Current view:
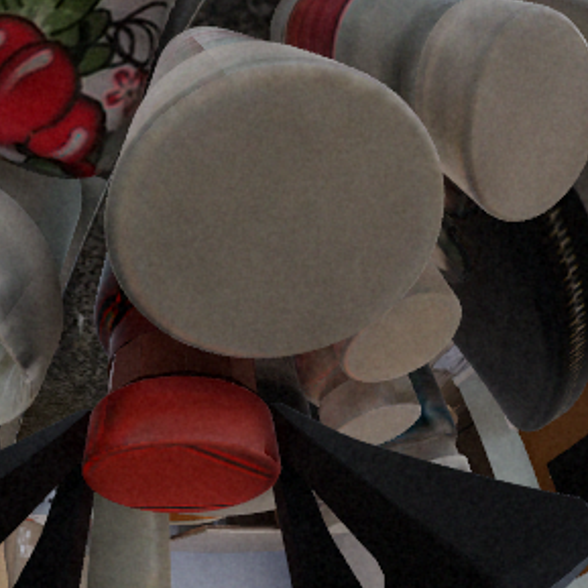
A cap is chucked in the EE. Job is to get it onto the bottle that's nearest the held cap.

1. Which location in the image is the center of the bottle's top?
(183, 414)
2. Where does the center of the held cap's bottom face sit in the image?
(181, 429)
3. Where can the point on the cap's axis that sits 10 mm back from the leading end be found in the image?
(181, 464)
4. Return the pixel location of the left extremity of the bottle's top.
(107, 413)
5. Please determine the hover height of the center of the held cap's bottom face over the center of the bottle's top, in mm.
4.6
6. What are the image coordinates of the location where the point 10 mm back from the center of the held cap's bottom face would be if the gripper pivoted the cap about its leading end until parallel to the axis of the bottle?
(181, 465)
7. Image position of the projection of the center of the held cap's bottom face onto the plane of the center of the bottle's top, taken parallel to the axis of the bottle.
(181, 414)
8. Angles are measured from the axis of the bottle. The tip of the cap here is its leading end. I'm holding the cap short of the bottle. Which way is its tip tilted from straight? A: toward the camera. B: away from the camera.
B
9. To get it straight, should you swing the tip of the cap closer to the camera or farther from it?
closer
